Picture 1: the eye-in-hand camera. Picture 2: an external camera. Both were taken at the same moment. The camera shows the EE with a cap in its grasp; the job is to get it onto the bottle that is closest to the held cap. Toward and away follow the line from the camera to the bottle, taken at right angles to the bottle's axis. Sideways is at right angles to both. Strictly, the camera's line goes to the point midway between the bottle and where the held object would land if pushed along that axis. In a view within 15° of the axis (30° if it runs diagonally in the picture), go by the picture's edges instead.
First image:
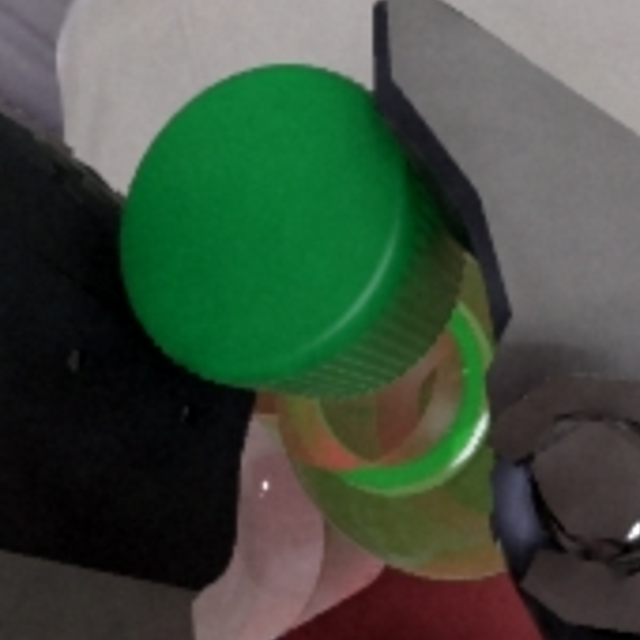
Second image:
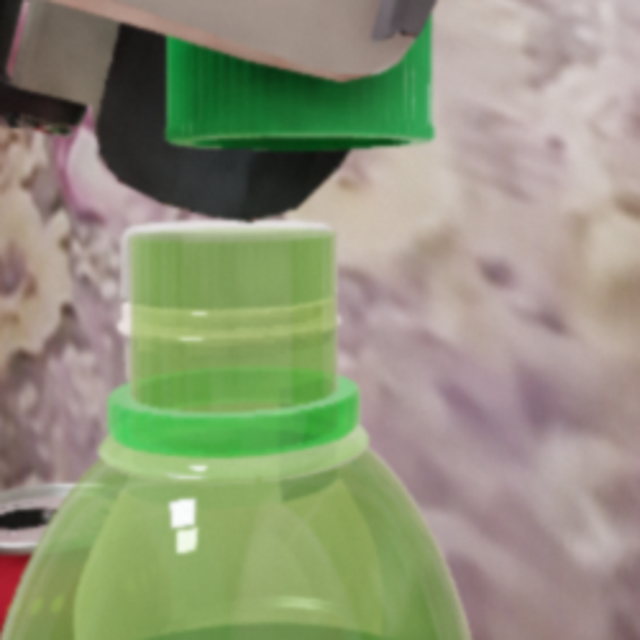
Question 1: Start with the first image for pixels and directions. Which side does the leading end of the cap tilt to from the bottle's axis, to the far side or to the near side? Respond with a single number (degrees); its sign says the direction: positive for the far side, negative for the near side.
-2
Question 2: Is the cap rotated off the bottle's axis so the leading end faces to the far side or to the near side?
Near side
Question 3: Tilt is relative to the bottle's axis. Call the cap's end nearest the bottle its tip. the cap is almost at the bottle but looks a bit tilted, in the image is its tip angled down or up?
its tip is angled up.
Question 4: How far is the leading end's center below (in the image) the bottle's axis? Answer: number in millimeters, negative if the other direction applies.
-10.1
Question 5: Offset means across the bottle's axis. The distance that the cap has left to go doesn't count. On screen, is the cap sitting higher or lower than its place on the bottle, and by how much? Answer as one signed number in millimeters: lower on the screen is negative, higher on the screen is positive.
+10.1 mm
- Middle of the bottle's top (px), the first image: (377, 373)
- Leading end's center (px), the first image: (332, 256)
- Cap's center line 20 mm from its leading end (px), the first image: (252, 206)
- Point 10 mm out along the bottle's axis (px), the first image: (358, 365)
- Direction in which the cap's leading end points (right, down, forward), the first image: [0.38, 0.37, 0.85]
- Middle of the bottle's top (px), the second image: (236, 389)
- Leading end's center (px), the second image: (302, 143)
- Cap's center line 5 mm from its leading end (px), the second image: (301, 100)
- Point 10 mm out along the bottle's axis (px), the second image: (235, 309)
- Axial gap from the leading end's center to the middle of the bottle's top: 30.4 mm
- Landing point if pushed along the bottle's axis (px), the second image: (304, 398)
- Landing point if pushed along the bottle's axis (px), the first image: (396, 305)
